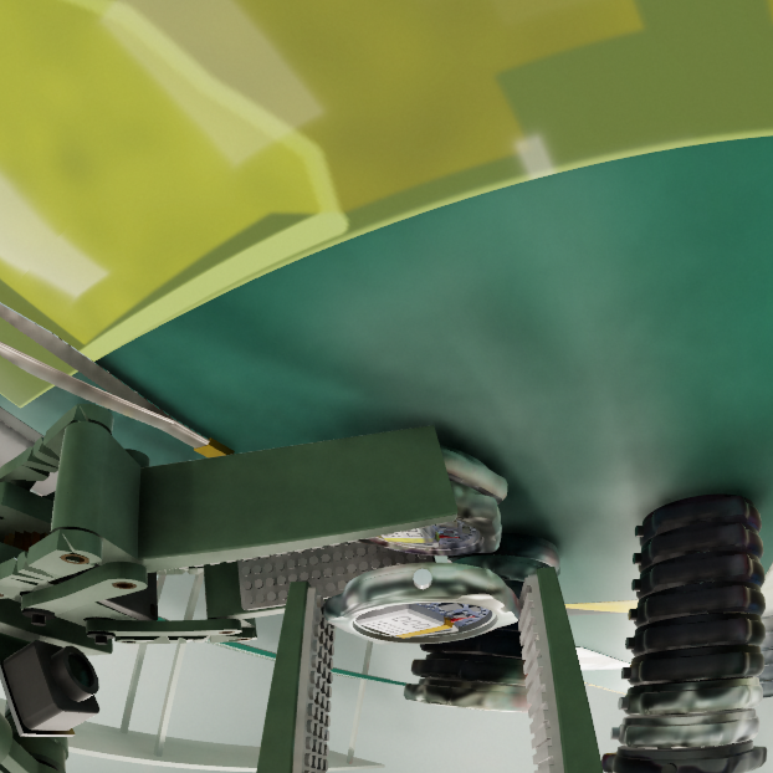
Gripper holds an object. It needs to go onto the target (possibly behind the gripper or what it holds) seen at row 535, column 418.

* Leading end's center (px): (424, 592)
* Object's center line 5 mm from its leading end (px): (424, 609)
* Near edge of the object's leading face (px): (427, 559)
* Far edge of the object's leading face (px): (421, 615)
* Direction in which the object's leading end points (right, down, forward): [-0.01, -0.78, 0.63]
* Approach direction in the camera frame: [0.15, -0.85, 0.50]
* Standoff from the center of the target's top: 17.3 mm
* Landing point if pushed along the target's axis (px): (432, 532)
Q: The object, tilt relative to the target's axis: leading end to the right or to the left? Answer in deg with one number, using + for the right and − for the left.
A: -9
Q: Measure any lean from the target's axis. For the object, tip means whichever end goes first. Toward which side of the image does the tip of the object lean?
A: Left
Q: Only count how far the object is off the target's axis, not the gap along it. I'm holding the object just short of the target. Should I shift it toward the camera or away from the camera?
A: I should shift it away from the camera.
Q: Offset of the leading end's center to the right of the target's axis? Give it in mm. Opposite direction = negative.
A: 3.8
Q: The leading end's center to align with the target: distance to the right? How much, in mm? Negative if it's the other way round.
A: -3.8
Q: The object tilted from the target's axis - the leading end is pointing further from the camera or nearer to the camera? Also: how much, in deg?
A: 9 deg further
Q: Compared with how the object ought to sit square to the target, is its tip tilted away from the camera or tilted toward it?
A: Away from the camera
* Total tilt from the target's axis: 13 deg
